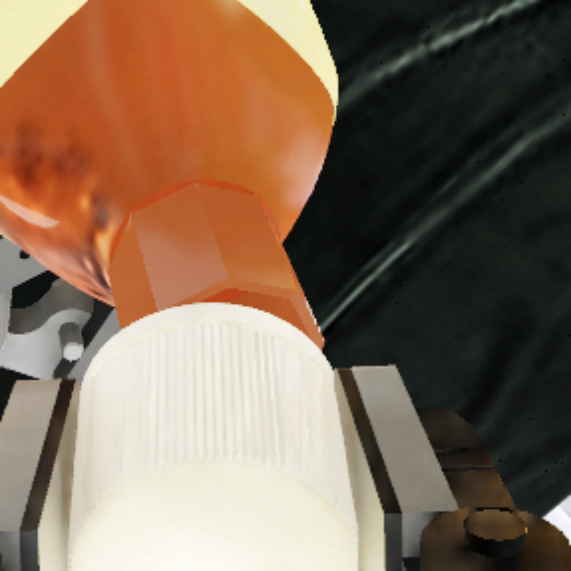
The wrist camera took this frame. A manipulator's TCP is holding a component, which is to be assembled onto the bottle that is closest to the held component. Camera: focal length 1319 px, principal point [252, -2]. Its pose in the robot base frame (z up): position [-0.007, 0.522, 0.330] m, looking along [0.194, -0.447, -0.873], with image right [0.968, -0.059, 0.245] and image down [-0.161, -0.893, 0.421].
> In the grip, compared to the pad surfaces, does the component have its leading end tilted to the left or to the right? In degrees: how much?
0 deg
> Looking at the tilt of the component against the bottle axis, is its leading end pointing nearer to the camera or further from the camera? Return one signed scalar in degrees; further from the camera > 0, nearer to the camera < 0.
5
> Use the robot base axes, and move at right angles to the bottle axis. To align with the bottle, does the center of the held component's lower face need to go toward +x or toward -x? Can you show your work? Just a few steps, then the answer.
Move to the right ≈ 4.0 mm, along [0.98, 0.17, 0.00]
Move further from the camera ≈ 2.0 mm, along [0.17, -0.98, 0.00]
x: 4.0 × 0.98 + 2.0 × 0.17 = 4.3 mm
So: +x
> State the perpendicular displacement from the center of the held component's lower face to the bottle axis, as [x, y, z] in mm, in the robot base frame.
[4.3, -1.2, 0.0]
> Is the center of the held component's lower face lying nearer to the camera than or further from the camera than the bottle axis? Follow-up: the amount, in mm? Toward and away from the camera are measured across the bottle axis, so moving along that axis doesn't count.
2.0 mm nearer
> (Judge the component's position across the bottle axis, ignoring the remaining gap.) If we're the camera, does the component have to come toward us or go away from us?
away from us
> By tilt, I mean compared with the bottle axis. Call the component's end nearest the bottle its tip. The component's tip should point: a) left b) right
a
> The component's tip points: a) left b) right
b
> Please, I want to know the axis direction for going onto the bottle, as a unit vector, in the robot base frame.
[0.00, 0.00, -1.00]
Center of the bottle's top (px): [230, 358]
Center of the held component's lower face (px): [211, 405]
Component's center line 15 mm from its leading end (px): [214, 500]
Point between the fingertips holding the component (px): [210, 481]
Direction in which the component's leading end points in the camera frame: [-0.05, -0.39, 0.92]
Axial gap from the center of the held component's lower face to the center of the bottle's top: 8.5 mm
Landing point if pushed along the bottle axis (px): [196, 358]
